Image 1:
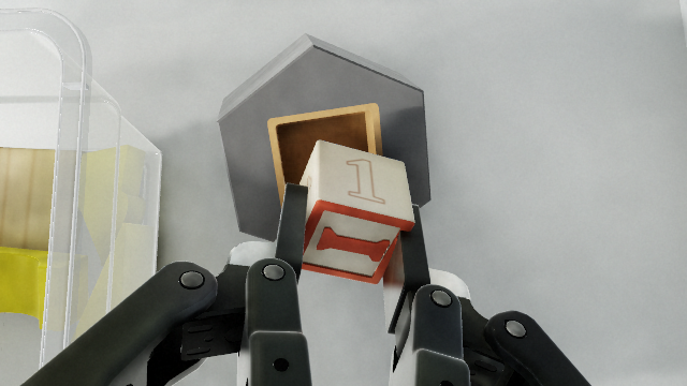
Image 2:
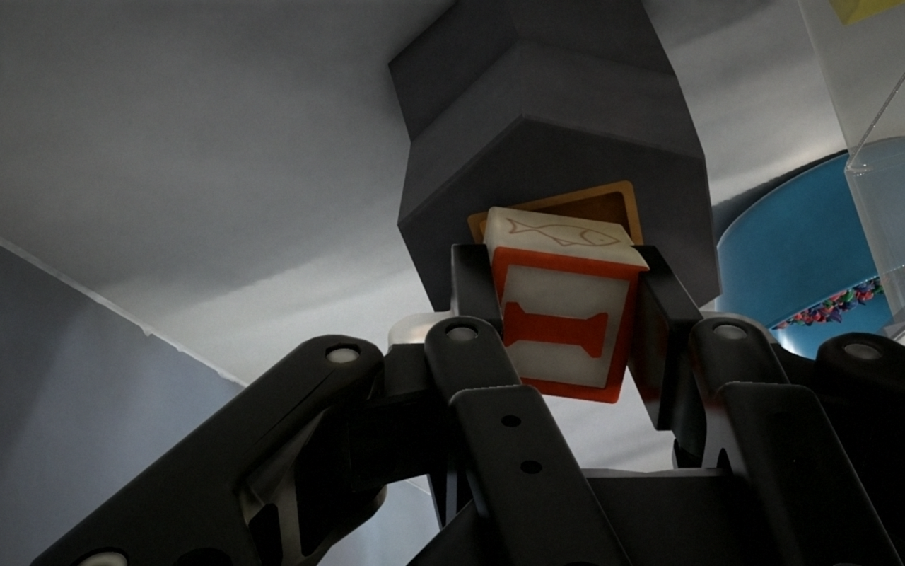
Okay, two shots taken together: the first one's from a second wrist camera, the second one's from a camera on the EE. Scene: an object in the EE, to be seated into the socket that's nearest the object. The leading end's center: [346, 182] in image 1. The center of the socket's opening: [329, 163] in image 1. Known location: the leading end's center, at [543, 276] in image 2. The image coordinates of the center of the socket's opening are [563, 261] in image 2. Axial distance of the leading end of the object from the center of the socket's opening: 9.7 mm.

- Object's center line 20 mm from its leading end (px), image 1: [348, 224]
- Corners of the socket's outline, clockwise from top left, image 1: [273, 124], [371, 110], [381, 199], [289, 214]
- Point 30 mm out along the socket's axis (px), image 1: [340, 194]
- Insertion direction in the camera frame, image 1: [-0.13, -0.36, 0.92]
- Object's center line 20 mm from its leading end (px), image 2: [552, 307]
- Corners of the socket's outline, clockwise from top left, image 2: [477, 222], [622, 190], [644, 298], [512, 323]
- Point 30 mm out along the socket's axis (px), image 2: [571, 349]
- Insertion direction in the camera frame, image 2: [0.05, -0.64, 0.76]
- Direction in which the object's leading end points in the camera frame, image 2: [0.01, -0.33, 0.94]
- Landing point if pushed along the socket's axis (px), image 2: [542, 250]
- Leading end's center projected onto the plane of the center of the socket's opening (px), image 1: [342, 173]

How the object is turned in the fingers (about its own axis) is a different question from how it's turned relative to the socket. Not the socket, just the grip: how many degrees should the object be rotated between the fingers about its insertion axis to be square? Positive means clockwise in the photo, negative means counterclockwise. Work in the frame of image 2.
-7°

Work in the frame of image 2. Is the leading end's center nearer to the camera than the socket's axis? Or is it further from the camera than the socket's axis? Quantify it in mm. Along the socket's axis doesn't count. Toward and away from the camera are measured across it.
3.8 mm nearer

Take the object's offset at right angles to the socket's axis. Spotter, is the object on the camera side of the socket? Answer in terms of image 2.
Yes

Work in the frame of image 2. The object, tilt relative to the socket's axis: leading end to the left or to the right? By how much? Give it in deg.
5 deg left

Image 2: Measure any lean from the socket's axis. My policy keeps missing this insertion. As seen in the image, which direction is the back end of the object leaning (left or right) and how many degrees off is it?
Right, 5 degrees

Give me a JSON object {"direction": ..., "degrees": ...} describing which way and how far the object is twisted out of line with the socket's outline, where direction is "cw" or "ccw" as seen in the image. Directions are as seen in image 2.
{"direction": "cw", "degrees": 25}

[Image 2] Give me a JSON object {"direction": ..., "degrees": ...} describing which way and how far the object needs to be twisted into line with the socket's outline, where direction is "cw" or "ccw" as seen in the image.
{"direction": "ccw", "degrees": 25}

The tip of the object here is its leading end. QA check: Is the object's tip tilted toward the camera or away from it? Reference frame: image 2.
The tip is tilted 20° away from the camera.

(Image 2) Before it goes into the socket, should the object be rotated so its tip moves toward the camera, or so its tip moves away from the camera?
It should be rotated so its tip moves toward the camera.
